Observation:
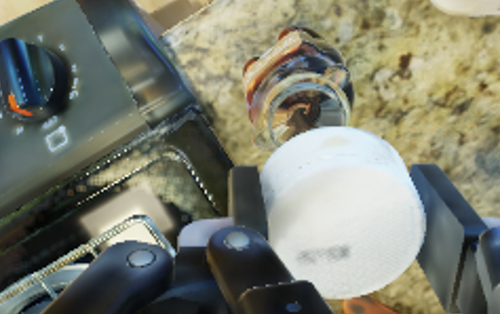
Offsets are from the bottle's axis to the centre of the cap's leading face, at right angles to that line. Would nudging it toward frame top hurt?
Yes
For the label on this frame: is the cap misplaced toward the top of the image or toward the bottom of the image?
Top
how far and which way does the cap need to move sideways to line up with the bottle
4 mm right
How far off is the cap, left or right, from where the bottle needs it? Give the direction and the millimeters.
4 mm left
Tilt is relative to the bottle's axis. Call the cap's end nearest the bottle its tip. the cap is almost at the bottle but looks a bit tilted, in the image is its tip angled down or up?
its tip is angled up.
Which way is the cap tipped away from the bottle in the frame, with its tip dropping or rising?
rising
